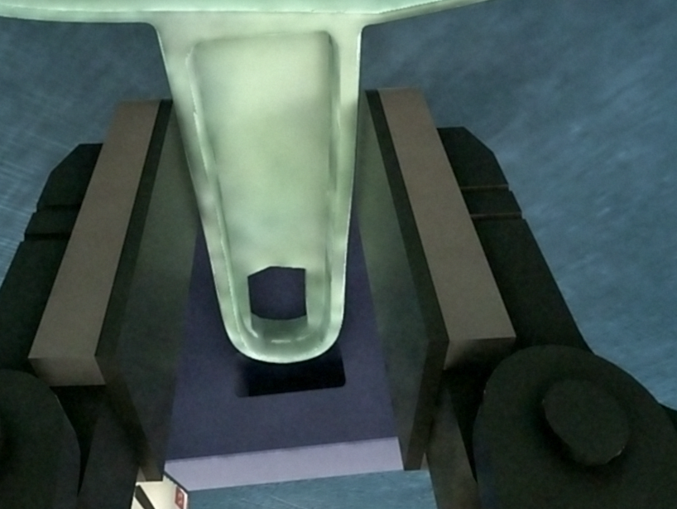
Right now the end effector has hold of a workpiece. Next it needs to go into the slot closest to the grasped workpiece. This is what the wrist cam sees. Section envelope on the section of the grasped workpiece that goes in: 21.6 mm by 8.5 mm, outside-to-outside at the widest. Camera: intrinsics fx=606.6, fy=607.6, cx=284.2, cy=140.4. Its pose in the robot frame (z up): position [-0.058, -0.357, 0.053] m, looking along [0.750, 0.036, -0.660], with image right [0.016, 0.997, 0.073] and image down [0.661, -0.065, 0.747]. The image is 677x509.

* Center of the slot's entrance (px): (288, 369)
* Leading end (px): (285, 345)
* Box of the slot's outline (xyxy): [233, 340, 346, 398]
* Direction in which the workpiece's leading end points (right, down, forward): [0.05, 0.72, 0.70]
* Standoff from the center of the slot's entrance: 2.1 mm
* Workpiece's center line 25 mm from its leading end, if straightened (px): (265, 286)
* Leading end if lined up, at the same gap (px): (286, 365)
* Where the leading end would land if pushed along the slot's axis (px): (286, 349)
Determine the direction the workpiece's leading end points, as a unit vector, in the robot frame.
[1.00, 0.02, 0.08]
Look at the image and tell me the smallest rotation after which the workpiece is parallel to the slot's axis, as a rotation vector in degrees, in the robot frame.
[-1, 4, 6]
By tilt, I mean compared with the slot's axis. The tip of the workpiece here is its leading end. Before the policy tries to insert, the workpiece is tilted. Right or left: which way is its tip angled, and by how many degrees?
Left, 6 degrees
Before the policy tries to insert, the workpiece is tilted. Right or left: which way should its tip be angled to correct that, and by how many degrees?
Right, 6 degrees
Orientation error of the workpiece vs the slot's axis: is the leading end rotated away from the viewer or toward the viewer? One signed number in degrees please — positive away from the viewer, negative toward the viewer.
-3
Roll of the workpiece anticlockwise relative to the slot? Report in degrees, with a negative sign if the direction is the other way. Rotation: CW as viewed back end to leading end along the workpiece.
-2
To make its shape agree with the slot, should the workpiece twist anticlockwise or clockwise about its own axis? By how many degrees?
2 degrees anticlockwise
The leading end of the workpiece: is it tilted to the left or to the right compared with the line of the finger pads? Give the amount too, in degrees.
1 degree right
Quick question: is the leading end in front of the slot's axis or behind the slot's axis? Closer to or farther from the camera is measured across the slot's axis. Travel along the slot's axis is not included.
Behind
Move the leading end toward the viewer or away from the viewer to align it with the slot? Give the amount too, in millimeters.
3.9 mm toward
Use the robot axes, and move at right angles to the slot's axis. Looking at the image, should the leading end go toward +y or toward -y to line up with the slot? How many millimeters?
0.1 mm -y
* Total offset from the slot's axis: 4.1 mm
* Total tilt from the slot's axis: 7 degrees
